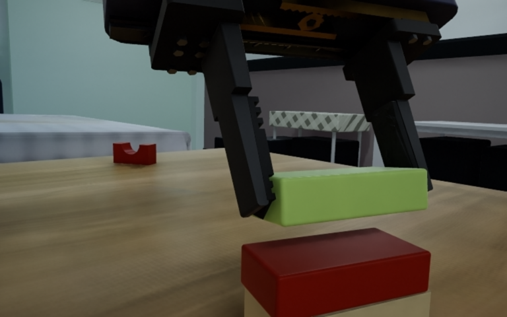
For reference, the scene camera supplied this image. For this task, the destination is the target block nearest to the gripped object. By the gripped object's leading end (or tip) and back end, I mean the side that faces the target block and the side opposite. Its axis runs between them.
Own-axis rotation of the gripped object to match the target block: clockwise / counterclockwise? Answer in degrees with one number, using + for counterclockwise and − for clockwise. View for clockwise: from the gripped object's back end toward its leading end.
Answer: -0.8
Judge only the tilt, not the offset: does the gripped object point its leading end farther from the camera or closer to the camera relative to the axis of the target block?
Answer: Closer
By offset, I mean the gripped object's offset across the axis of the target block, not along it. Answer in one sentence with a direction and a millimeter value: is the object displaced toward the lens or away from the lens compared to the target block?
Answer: It is displaced 7.3 mm away from the lens.
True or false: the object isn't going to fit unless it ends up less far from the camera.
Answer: True
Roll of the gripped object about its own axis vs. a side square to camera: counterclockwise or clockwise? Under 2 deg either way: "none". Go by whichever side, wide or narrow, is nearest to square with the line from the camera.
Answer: Counterclockwise
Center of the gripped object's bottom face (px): [336, 212]
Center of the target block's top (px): [335, 247]
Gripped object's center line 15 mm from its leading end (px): [334, 171]
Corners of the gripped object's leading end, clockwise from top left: [244, 214], [373, 201], [429, 209], [283, 228]
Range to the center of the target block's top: 14.6 cm
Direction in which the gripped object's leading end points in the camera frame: [0.03, 1.00, 0.02]
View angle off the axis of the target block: 70.0 deg
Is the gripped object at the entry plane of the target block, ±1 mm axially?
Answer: No
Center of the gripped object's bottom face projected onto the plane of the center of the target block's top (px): [334, 240]
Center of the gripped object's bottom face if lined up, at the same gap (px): [336, 217]
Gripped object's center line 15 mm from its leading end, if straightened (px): [338, 171]
